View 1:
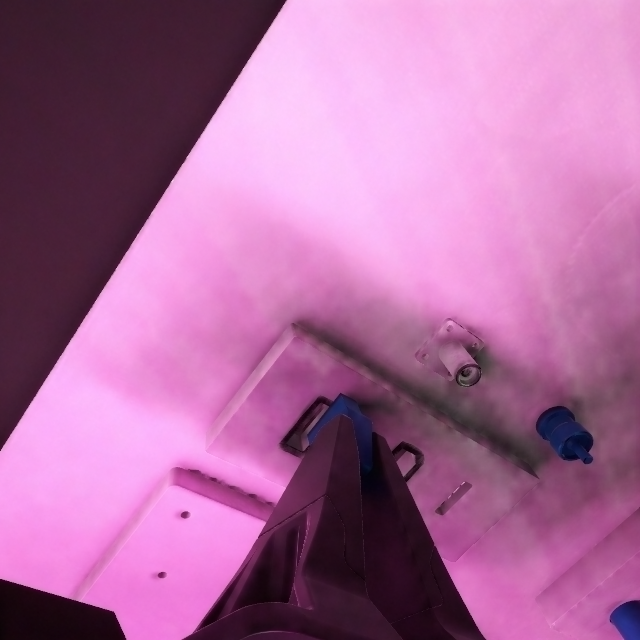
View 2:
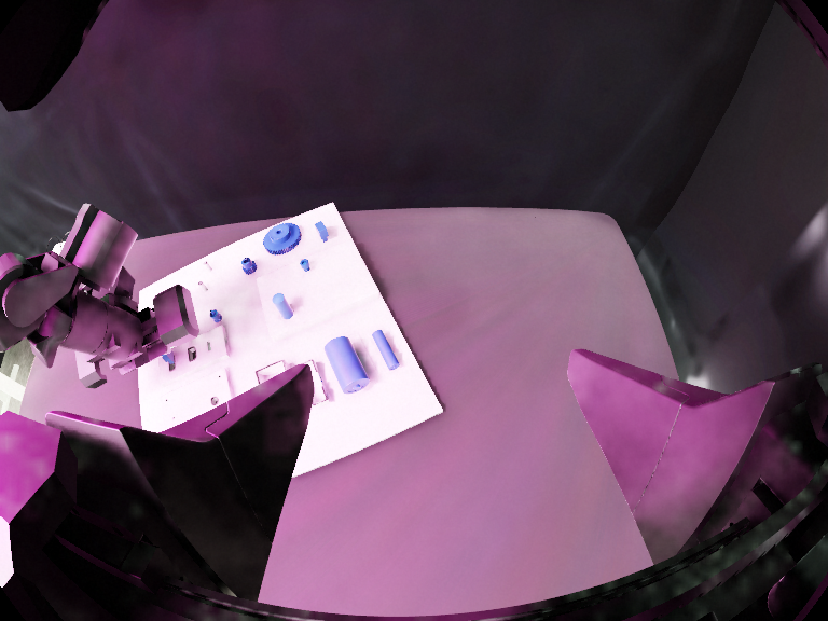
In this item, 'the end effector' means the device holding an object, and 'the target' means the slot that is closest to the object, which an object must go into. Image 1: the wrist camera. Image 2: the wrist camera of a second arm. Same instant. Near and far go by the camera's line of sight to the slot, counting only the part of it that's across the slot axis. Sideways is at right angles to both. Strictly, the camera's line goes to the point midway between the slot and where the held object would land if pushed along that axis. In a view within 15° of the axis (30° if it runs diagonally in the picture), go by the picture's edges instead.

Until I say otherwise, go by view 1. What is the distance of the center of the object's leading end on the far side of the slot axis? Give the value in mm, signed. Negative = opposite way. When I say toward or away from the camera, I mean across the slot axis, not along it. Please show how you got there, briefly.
View 1: leading end at (331, 418), slot at (311, 428)
View 2: leading end at (172, 358), slot at (171, 363)
Let g be the gap along the axis, d the offset away from view 1's camera, and s the offset to the right in view 1
s ≈ 6.9 mm
In view 1 it looks -1.6 mm out along the axis: 0.63 g + 0.78 d - 0.02 s = -1.6
In view 2 it looks 3.4 mm out along the axis: 0.72 g - 0.69 d + 0.09 s = 3.4
Solving: g = 1.2 mm, d = -2.8 mm
Answer: -2.8
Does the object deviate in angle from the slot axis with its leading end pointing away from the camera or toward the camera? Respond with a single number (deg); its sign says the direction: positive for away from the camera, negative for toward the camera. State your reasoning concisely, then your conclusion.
If it were straight, the object would be seen about 38° from end-on
It's seen about 37° from end-on
Its rear end leans 38 - 37 = 1° toward the camera, so its leading end points away from the camera
Answer: 1
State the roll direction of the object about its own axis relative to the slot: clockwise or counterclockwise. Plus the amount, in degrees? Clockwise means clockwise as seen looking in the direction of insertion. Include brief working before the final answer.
Across its leading end, its midline runs from (314, 438) to (348, 396)
Matched to the slot, that would run from (314, 438) to (348, 397)
So it's rolled about 1° counterclockwise
Answer: counterclockwise, 1 degree
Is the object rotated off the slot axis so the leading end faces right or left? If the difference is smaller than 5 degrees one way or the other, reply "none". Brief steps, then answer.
Leading end at (331, 418)
10 mm back along its center line: (337, 437)
If it were straight, that would be at (337, 438)
The difference has a component of 0.5 px right
At about 3.31 px/mm, that's 0.5 / 3.31 = 0.2 mm
Its rear end leans asin(0.2 / 10) = 1° that way, so its leading end points left
Answer: none
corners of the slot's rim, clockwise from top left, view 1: (320, 401), (339, 411), (303, 453), (284, 444)
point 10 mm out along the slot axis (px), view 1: (316, 448)
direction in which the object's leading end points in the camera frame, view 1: [-0.17, -0.42, 0.89]
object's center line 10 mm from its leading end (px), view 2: (168, 355)
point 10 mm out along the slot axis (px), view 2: (167, 360)
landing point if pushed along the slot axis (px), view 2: (172, 358)
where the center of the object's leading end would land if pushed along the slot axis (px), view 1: (330, 415)
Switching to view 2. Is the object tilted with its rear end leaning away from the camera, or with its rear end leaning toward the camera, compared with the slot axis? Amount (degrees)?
away, 1 degree
